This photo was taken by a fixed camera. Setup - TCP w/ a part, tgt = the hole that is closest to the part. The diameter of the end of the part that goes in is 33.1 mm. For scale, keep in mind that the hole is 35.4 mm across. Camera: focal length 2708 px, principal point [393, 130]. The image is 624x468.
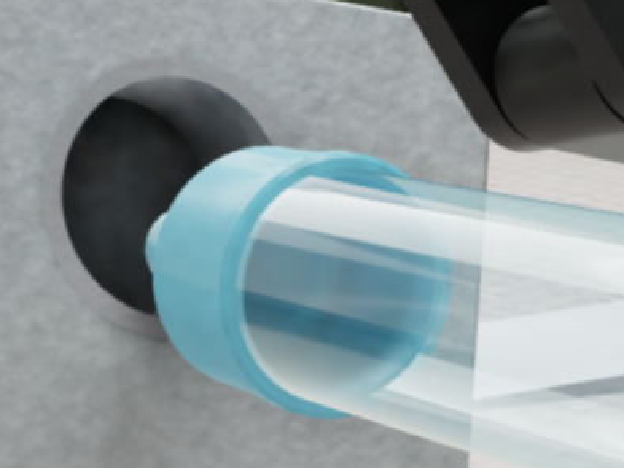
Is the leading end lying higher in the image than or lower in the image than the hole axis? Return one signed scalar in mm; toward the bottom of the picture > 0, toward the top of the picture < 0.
7.3

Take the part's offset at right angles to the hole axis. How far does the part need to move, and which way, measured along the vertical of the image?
7.3 mm toward the top

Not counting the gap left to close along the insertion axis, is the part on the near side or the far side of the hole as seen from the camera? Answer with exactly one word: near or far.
near

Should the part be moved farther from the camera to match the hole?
Yes

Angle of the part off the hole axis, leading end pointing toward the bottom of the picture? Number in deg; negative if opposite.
-10

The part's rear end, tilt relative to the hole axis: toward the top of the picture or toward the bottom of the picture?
down

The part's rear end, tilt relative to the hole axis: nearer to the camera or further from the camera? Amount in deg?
further, 1 degree

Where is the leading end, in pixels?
[179, 246]

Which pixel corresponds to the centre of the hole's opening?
[175, 196]

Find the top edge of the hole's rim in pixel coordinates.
[154, 77]

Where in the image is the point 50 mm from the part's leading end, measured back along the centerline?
[349, 288]

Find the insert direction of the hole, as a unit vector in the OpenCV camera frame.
[-0.47, 0.10, 0.87]

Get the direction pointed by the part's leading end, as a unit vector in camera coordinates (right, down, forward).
[-0.51, -0.07, 0.86]

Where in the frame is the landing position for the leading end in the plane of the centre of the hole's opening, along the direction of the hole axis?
[169, 248]

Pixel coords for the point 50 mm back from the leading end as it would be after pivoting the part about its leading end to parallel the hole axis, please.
[336, 222]
